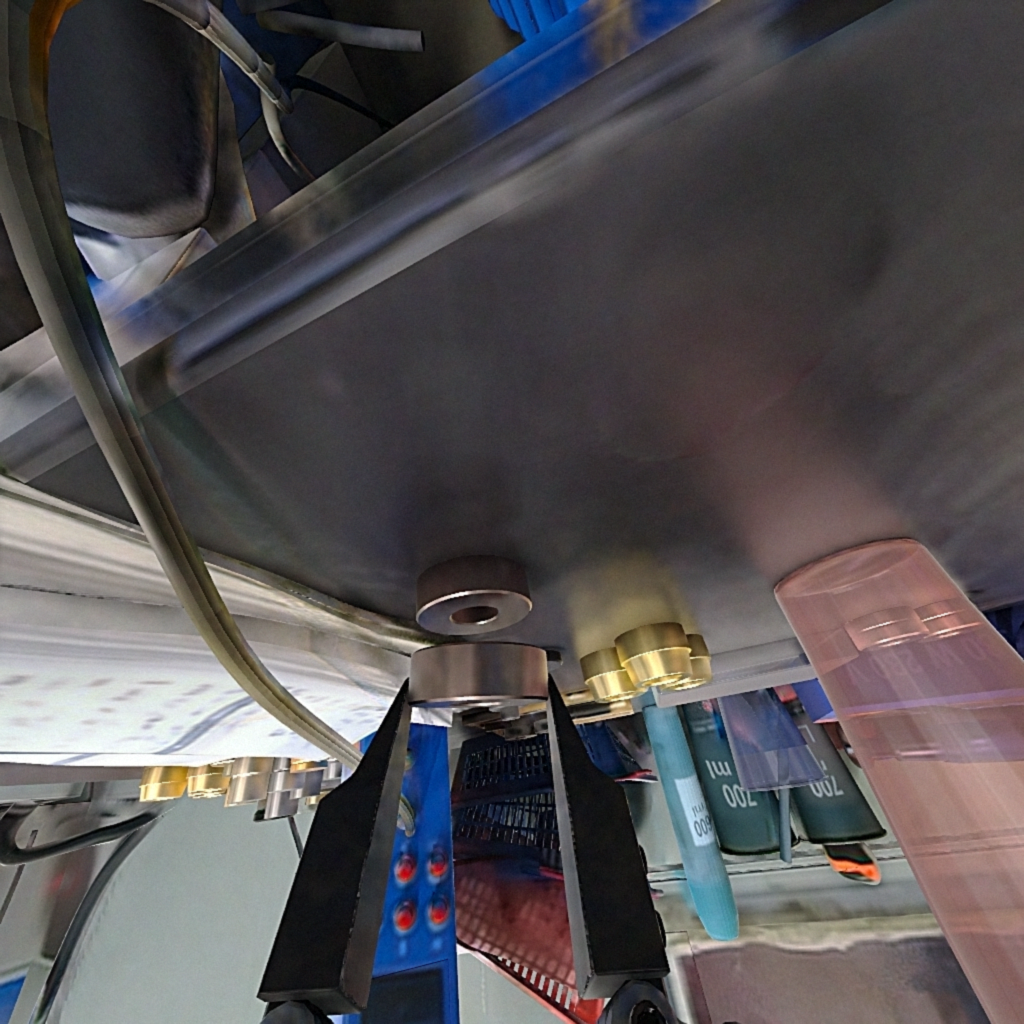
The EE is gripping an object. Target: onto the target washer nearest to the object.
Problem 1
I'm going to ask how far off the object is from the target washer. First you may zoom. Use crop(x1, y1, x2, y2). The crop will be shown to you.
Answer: crop(370, 500, 610, 740)
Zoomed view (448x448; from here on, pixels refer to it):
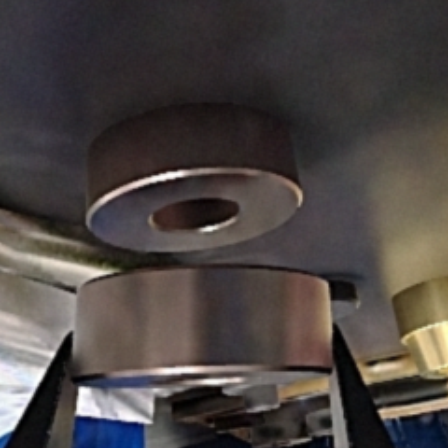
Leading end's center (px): [204, 287]
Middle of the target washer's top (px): [196, 216]
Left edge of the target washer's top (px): [86, 229]
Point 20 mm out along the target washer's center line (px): [206, 330]
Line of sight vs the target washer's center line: 70 deg
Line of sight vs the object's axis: 81 deg
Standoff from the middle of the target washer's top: 15.8 mm
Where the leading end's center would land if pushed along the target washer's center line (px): [195, 194]
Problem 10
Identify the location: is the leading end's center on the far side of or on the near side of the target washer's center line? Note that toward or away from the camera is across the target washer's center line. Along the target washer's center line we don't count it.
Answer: Near side
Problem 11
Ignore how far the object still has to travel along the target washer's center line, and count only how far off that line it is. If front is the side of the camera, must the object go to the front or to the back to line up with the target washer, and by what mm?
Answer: To the back, 11.0 mm.
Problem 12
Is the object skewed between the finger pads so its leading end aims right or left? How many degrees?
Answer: 0 deg
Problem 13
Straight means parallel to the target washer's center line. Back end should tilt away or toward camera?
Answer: toward
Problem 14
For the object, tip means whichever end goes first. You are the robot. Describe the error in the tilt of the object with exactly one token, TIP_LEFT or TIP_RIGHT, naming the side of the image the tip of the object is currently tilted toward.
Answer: TIP_RIGHT
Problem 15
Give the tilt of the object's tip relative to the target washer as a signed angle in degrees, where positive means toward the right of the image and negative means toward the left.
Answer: +6°
